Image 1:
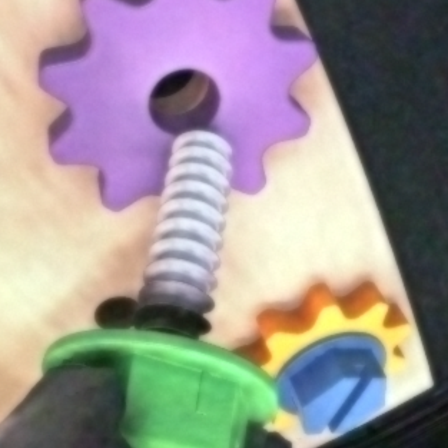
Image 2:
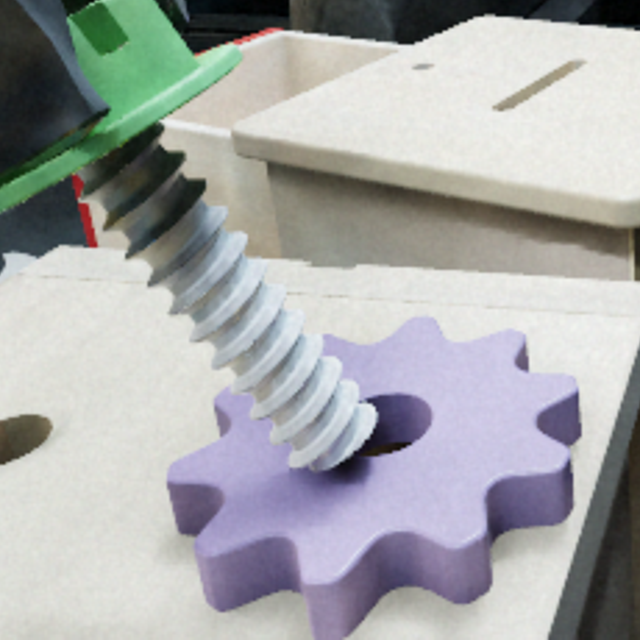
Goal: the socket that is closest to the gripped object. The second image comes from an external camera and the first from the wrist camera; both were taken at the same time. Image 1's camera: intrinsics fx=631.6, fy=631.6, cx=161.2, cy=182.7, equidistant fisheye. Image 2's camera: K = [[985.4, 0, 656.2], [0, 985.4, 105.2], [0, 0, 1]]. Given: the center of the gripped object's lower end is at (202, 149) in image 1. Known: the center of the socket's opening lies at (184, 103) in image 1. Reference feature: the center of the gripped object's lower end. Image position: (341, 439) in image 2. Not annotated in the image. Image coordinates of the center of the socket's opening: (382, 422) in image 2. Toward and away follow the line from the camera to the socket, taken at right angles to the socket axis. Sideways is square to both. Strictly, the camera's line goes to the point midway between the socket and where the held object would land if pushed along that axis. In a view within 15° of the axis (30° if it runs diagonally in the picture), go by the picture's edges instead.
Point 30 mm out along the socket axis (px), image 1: (228, 192)
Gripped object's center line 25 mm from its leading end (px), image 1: (181, 260)
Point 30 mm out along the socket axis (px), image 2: (354, 223)
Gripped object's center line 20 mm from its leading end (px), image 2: (248, 318)
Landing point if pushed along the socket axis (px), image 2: (345, 463)
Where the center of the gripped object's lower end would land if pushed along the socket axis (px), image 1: (197, 140)
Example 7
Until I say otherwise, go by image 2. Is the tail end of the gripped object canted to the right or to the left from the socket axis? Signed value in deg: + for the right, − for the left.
-24
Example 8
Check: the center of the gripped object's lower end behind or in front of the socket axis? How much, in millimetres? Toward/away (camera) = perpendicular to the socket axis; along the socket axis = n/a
6.5 mm in front
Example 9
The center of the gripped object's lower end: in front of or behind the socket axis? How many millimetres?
6.5 mm in front
